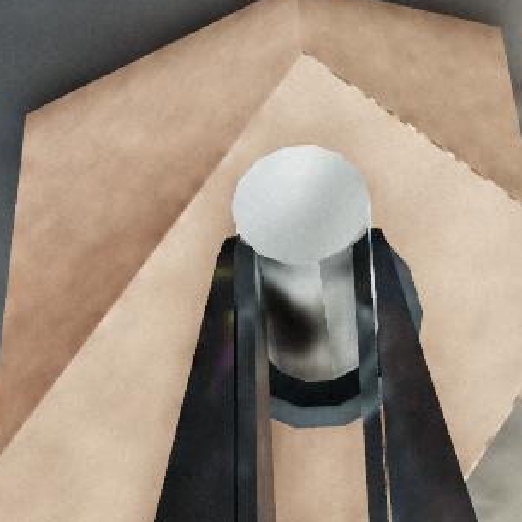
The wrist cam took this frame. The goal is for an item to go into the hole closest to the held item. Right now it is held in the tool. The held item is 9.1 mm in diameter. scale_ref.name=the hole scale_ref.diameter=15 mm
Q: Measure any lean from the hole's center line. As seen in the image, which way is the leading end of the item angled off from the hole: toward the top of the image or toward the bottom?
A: bottom

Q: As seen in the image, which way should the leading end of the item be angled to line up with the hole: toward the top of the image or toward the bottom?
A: top

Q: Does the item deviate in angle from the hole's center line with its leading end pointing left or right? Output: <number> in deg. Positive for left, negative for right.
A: -4

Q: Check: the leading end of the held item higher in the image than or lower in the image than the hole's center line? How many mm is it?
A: lower, 2.2 mm

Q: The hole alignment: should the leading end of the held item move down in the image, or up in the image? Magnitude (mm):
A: up, 2.2 mm
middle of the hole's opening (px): (315, 318)
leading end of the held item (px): (318, 325)
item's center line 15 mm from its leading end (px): (303, 223)
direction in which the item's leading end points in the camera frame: [0.02, 0.62, 0.79]
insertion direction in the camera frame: [-0.06, 0.29, 0.96]

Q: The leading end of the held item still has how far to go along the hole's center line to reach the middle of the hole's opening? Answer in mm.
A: Can't tell exactly from nearly end-on: roughly 8 to 22 mm. A side view would settle it.
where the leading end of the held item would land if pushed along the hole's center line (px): (318, 345)
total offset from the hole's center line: 2.2 mm
